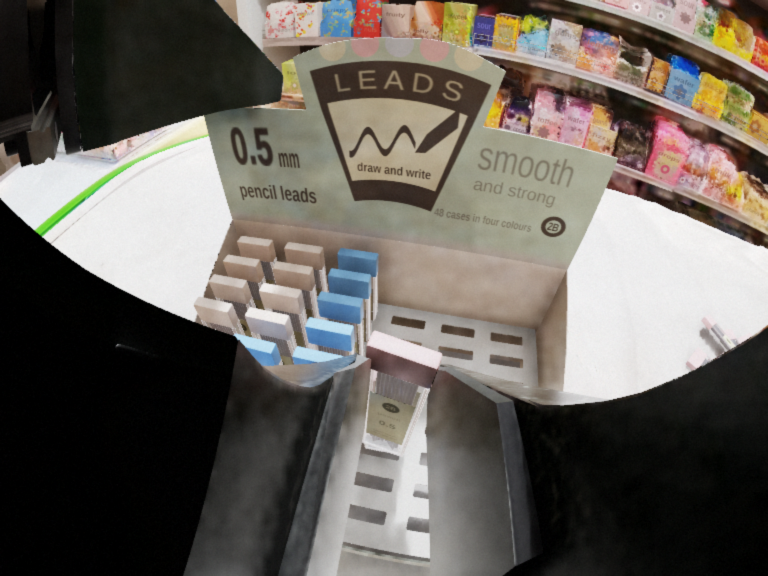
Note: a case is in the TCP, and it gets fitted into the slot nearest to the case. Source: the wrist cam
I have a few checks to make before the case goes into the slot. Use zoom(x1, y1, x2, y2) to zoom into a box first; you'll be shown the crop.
zoom(310, 350, 440, 480)
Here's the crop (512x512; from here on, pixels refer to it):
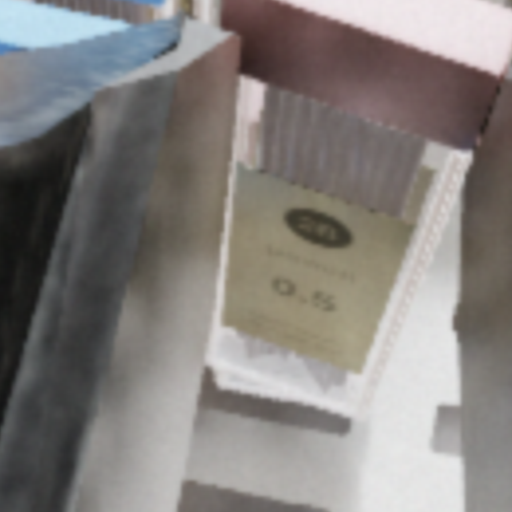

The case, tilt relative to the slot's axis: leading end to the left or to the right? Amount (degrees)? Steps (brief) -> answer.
Leading end at [289, 372]
50 mm back along its center line: [337, 164]
If it were straight, that would be at [301, 149]
The difference has a component of 35.7 px to the right
At about 13.42 px/mm, that's 35.7 / 13.42 = 2.7 mm
Its back end leans asin(2.7 / 50) = 3° that way, so its leading end points to the left
Answer: left, 3°

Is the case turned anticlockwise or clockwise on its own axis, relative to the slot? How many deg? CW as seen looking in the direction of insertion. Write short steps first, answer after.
Across its leading end, its midline runs from [208, 342] to [371, 401]
Matched to the slot, that would run from [204, 352] to [374, 390]
So it's rolled about 8° clockwise
Answer: clockwise, 8°

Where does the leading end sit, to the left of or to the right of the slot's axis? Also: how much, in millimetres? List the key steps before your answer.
Leading end at [289, 372], slot at [271, 396]
Gap along the axis ≈ 3.6 mm
Pushed straight in, it lands at [289, 383]
Its miss has a component of 17.2 px to the right
Scale that way ≈ 9.48 px/mm
Offset = 17.2 / 9.48 = 1.8 mm
Answer: right, 1.8 mm

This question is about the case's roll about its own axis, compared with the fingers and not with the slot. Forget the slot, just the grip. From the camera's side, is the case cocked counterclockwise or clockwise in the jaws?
clockwise

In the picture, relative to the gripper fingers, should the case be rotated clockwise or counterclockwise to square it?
It should be rotated counterclockwise.

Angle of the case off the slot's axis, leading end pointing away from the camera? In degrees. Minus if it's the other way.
+1

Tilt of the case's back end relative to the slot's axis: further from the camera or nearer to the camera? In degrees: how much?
nearer, 1°

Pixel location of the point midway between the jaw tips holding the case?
[360, 26]

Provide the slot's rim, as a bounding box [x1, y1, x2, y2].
[186, 358, 355, 434]

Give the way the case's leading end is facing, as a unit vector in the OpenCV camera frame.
[-0.07, 0.67, 0.74]

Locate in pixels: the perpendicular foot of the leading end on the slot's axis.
[271, 385]

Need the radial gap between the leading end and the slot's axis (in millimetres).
2.4 mm
